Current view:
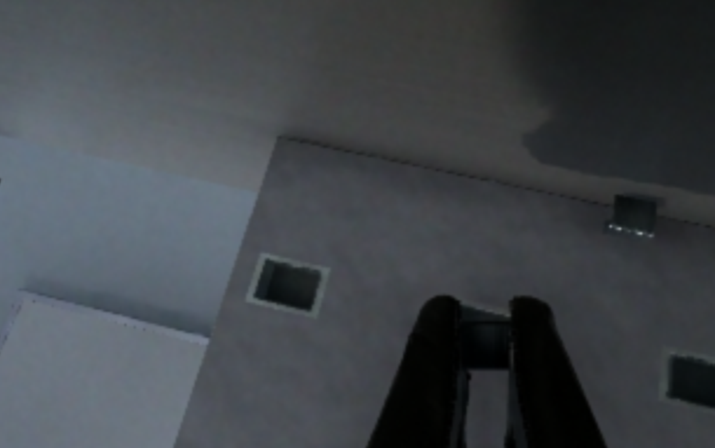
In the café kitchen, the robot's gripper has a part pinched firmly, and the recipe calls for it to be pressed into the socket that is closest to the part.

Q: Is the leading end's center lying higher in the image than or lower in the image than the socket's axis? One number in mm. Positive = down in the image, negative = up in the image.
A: 1.8
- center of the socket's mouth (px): (486, 331)
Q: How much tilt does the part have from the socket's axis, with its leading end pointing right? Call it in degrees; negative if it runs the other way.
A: -1
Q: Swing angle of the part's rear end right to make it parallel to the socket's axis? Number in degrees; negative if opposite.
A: -1
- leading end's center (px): (484, 342)
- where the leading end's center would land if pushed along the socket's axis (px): (485, 342)
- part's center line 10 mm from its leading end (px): (485, 348)
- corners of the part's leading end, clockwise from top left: (449, 320), (518, 320), (520, 365), (449, 365)
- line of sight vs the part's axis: 4°
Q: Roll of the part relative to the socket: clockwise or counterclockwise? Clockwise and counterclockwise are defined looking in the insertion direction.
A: counterclockwise
